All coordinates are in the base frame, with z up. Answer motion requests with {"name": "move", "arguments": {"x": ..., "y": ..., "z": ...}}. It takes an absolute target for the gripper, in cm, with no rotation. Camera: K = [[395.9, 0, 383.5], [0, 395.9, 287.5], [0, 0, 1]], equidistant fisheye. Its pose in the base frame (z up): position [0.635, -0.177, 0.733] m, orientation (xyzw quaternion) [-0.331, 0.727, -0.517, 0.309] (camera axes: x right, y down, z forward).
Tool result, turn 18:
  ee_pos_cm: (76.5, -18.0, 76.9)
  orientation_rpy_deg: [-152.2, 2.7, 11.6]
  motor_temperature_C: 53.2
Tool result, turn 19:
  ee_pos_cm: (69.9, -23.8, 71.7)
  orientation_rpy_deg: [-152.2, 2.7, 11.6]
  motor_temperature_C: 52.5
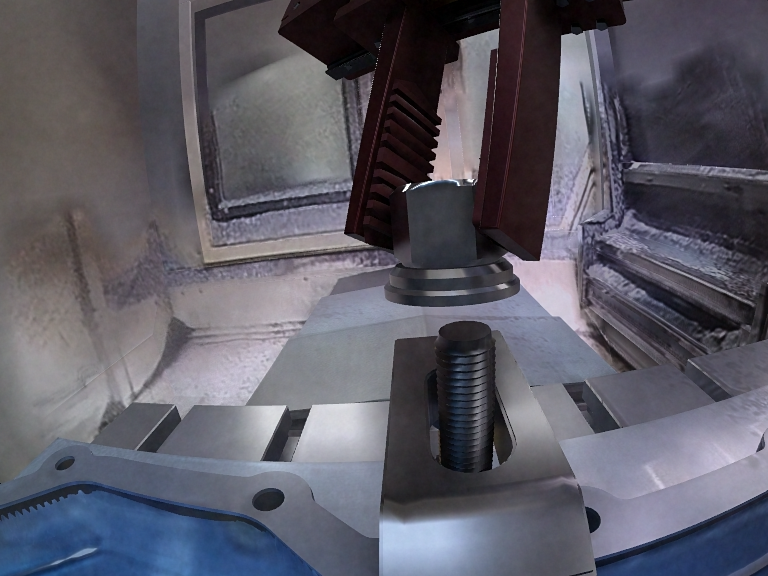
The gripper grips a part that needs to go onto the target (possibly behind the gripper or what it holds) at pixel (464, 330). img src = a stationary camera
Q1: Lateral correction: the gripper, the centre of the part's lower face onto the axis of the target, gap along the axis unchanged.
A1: {"name": "move", "arguments": {"x": 69.5, "y": -23.8, "z": 71.7}}
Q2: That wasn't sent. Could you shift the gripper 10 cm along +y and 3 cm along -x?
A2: {"name": "move", "arguments": {"x": 66.9, "y": -13.8, "z": 71.7}}
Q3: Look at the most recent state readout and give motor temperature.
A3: 52.5 C
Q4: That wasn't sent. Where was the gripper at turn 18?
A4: (76.5, -18.0, 76.9)
